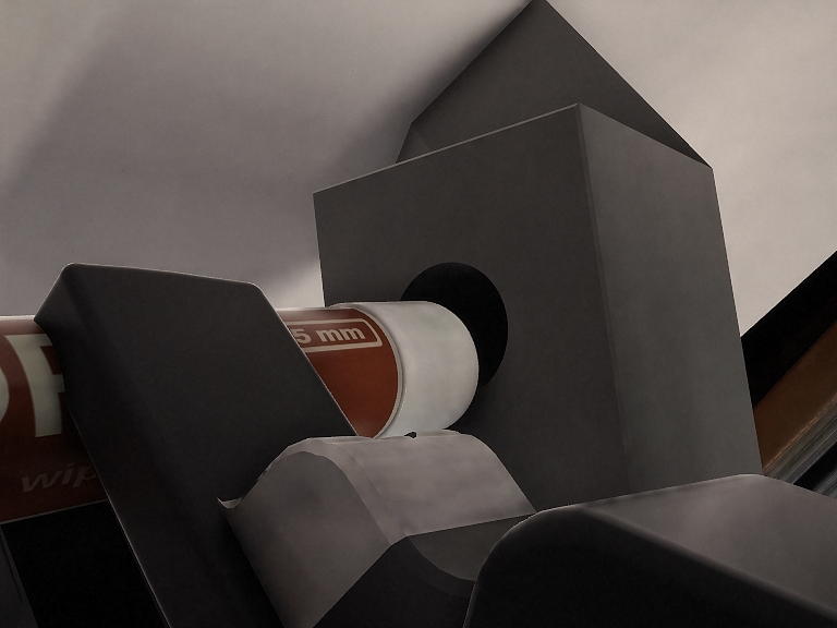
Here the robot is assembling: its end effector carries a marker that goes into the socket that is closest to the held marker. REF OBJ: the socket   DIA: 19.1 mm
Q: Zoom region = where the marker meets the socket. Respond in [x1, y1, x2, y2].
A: [200, 190, 570, 560]
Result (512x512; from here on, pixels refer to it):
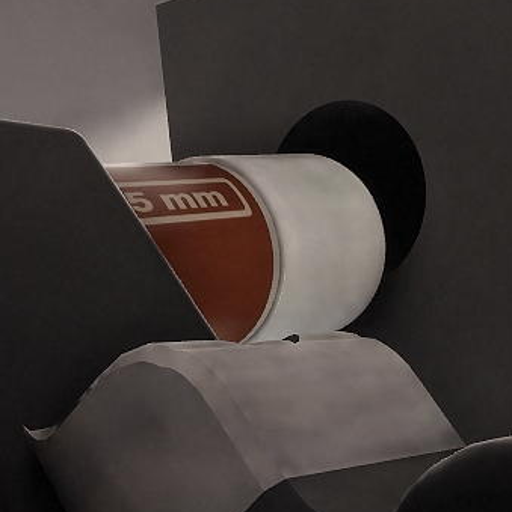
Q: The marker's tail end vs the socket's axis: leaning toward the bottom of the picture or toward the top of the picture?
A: down
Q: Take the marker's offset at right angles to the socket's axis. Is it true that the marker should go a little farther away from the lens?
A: No
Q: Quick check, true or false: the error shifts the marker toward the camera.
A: False
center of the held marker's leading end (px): (309,244)
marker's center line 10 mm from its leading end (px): (248,251)
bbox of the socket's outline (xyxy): [267, 100, 425, 290]
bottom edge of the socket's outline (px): (340,290)
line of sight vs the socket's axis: 34 deg
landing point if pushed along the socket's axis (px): (322,244)
